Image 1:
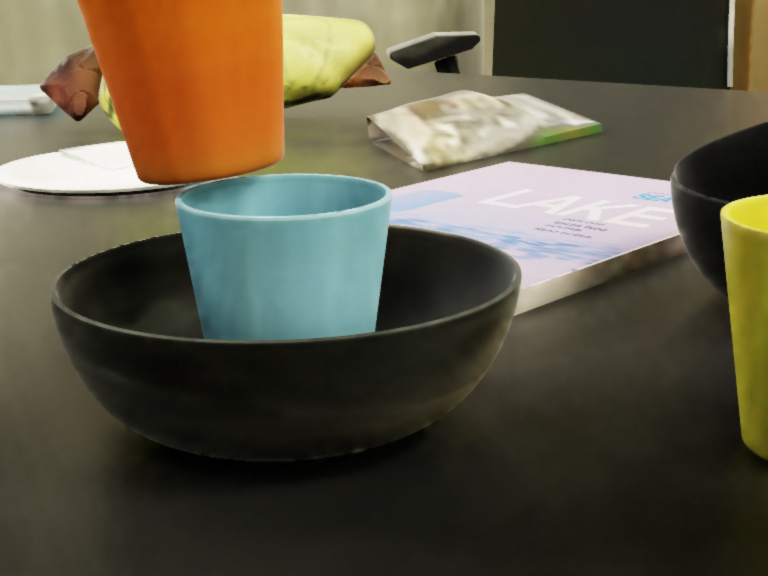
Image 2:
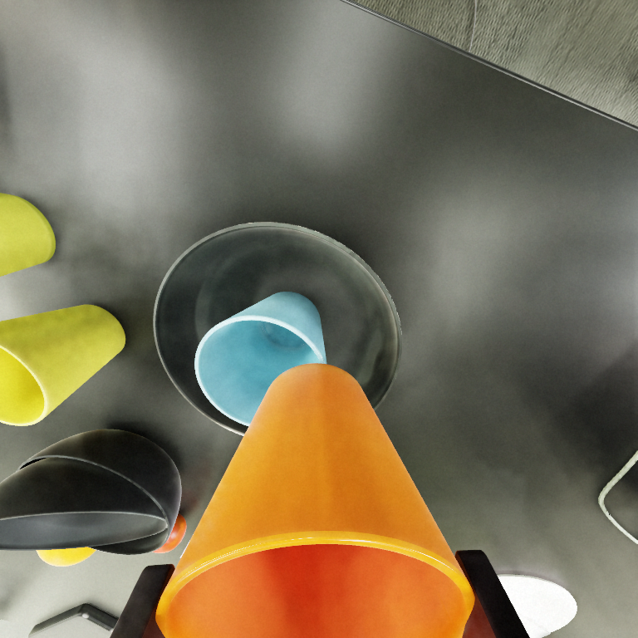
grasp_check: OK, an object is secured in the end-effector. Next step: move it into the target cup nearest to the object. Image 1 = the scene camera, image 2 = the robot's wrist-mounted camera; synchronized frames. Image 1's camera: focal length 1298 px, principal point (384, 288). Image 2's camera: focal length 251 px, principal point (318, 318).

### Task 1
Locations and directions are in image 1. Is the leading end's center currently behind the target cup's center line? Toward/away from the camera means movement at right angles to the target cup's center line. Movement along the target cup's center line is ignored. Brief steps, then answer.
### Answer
Image 1: leading end at (212, 169), target cup at (284, 193)
Image 2: leading end at (315, 404), target cup at (260, 379)
Let g be the gap along the axis, d the offset away from image 1's camera, and s the offset to the right in image 1
s ≈ -25.8 mm
In image 1 it looks 9.9 mm out along the axis: 0.98 g + 0.2 d + 0.01 s = 9.9
In image 2 it looks 33.1 mm across the axis (right is positive): 0.75 d - 0.66 s = 33.1
Solving: g = 6.0 mm, d = 21.4 mm
=> yes
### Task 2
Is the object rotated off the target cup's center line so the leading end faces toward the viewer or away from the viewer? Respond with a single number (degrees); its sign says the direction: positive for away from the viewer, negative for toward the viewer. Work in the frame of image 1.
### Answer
-1
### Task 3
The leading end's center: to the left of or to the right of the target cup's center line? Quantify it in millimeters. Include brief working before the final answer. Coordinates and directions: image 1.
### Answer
Leading end at (212, 169), target cup at (284, 193)
Gap along the axis ≈ 5.9 mm
Pushed straight in, it lands at (213, 184)
Its miss has a component of 70.7 px to the left
Scale that way ≈ 2.73 px/mm
Offset = 70.7 / 2.73 = 25.9 mm
=> left, 25.9 mm
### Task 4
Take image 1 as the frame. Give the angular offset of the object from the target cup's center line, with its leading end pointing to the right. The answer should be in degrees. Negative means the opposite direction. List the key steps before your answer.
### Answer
Leading end at (212, 169)
50 mm back along its center line: (188, 34)
If it were straight, that would be at (204, 33)
The difference has a component of 16.2 px to the left
At about 2.78 px/mm, that's 16.2 / 2.78 = 5.8 mm
Its rear end leans asin(5.8 / 50) = 7° that way, so its leading end points to the right
=> 7
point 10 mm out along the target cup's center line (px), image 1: (283, 166)
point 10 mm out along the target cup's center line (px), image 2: (254, 390)
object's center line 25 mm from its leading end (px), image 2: (315, 440)
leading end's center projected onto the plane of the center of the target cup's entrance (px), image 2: (316, 396)
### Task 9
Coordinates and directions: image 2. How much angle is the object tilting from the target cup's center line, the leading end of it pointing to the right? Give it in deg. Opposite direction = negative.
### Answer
-6
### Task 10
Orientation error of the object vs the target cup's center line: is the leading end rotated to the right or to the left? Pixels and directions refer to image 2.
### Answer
left
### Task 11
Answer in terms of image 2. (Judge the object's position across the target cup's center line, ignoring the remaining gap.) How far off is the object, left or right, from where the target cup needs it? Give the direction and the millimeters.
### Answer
33.5 mm right
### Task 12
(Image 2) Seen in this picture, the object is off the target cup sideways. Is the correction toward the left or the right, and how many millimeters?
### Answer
Toward the left, 33.5 mm
